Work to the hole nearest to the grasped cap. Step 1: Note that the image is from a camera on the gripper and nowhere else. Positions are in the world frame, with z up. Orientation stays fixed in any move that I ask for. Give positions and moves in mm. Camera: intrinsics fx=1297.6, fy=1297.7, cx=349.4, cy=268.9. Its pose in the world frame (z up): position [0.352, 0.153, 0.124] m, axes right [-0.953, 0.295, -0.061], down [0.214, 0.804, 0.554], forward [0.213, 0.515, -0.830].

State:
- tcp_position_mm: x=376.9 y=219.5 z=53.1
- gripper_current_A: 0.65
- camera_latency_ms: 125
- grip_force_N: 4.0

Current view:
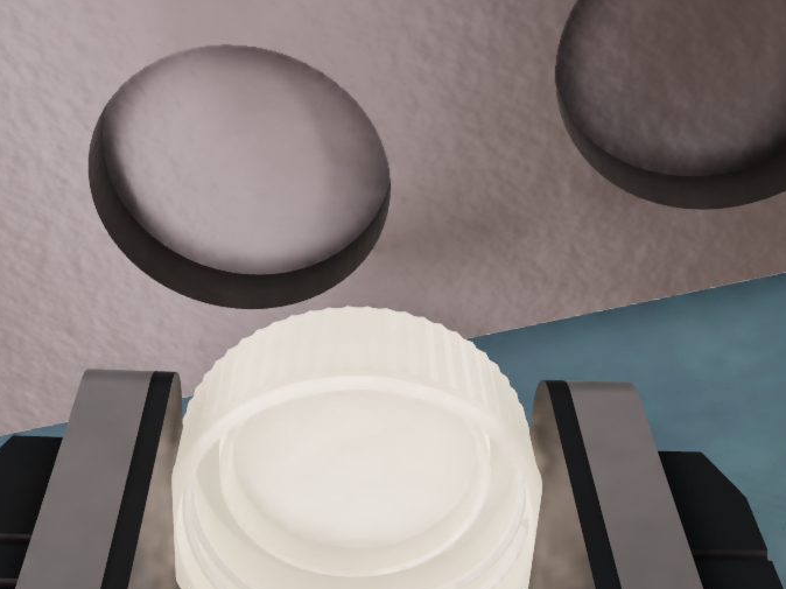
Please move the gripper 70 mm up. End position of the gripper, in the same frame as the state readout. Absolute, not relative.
x=376.9 y=219.5 z=123.1
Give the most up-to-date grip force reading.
4.0 N
